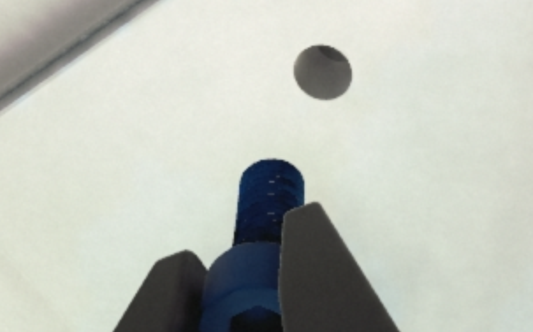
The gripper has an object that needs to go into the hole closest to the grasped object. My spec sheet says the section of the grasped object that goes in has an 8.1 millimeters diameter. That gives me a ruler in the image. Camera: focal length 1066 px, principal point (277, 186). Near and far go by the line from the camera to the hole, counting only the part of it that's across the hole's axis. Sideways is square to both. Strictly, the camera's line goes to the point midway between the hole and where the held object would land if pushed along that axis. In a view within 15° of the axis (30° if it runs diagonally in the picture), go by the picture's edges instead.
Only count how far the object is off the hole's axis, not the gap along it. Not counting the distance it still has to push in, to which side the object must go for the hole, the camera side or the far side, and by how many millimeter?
To the far side, 1.8 mm.

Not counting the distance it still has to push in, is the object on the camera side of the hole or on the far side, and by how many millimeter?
On the camera side, 1.8 mm.

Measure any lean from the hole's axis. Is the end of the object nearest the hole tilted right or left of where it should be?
left

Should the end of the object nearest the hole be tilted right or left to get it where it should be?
right
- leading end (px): (272, 183)
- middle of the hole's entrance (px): (322, 72)
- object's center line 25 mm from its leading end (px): (260, 314)
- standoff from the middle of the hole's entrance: 35.3 mm
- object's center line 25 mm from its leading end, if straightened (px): (212, 303)
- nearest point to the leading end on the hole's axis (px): (262, 191)
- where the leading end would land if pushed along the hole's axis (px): (330, 65)
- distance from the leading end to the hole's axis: 1.9 mm
